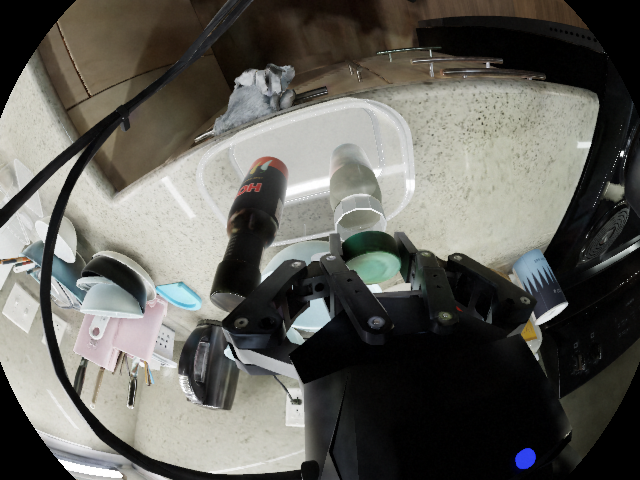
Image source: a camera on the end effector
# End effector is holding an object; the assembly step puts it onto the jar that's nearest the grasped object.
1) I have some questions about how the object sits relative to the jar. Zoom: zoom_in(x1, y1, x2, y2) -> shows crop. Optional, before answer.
zoom_in(310, 190, 410, 290)
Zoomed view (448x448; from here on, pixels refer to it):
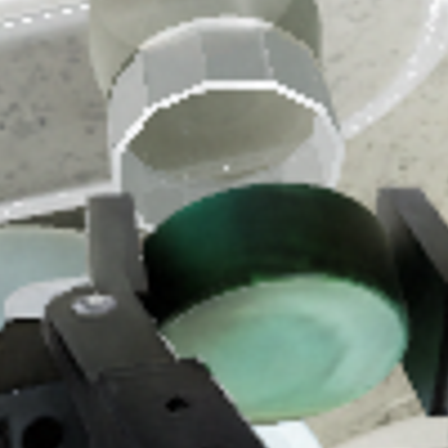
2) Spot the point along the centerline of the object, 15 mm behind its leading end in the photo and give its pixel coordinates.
(271,347)
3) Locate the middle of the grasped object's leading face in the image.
(258,269)
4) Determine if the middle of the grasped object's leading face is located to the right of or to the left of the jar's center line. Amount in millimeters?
Right, 2 mm
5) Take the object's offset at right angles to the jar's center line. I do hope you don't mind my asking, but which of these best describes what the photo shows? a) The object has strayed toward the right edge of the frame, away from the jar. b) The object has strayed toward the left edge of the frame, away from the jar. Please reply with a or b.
a
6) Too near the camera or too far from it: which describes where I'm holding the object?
Too far from it.
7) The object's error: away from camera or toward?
Away from the camera.
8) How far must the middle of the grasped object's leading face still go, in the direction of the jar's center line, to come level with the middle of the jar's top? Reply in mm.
9 mm
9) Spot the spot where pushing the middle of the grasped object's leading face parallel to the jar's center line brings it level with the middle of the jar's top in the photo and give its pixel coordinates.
(251,225)
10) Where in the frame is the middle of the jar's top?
(228,170)
